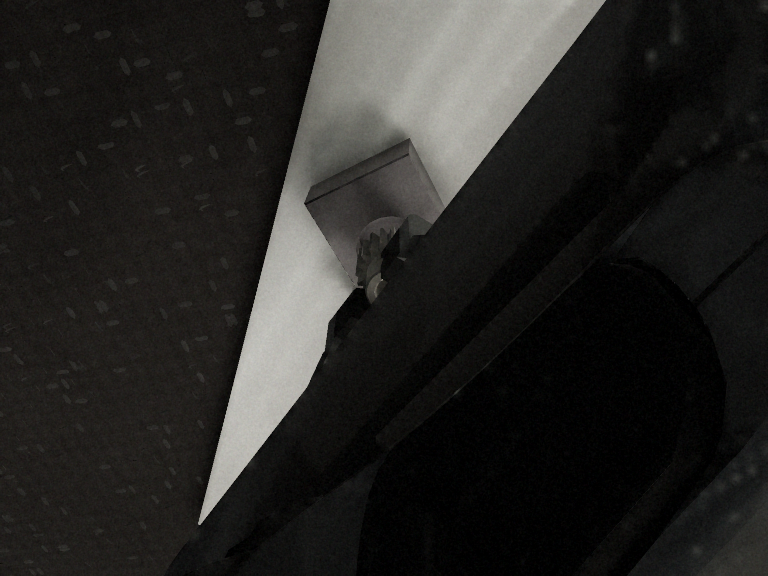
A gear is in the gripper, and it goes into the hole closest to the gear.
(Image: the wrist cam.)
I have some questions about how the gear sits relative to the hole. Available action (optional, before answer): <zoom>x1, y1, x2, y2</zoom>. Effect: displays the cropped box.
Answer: <zoom>320, 180, 470, 330</zoom>
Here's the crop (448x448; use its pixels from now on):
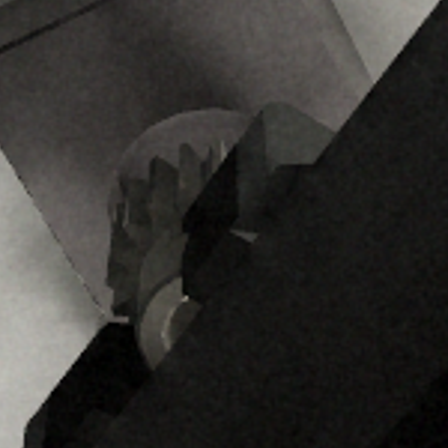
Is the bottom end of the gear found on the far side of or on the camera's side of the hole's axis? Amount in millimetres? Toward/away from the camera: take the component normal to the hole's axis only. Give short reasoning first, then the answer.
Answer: Leading end at (218, 235), hole at (215, 208)
Gap along the axis ≈ 11.3 mm
Pushed straight in, it lands at (222, 188)
Its miss has a component of 21.0 px towards the camera
Scale that way ≈ 8.0 px/mm
Offset = 21.0 / 8.0 = 2.6 mm
Answer: camera's side, 2.6 mm
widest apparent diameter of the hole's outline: 216 px
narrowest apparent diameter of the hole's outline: 192 px
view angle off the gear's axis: 28°
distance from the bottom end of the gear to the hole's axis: 2.7 mm
